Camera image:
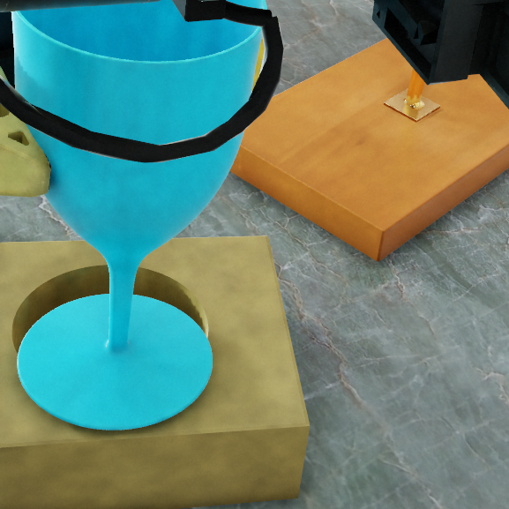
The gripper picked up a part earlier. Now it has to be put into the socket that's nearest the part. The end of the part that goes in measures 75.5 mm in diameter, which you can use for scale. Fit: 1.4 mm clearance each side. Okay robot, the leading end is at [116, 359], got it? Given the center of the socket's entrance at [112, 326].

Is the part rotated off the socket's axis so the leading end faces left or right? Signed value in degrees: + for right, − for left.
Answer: -1
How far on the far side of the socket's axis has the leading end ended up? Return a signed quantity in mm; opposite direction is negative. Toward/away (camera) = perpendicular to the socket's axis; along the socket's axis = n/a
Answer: -21
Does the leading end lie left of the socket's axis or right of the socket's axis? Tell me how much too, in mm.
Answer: right, 2 mm
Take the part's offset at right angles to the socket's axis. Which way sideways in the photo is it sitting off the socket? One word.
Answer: right
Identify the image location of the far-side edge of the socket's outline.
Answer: [115, 264]
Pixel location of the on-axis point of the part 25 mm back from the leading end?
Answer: [119, 313]
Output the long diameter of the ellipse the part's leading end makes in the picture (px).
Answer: 195 px
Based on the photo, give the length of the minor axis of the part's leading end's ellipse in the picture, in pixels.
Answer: 135 px
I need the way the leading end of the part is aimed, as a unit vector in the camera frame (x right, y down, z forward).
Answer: [-0.18, 0.82, 0.54]
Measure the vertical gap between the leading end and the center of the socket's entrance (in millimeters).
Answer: 2 mm
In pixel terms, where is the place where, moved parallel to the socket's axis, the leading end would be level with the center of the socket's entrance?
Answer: [116, 363]
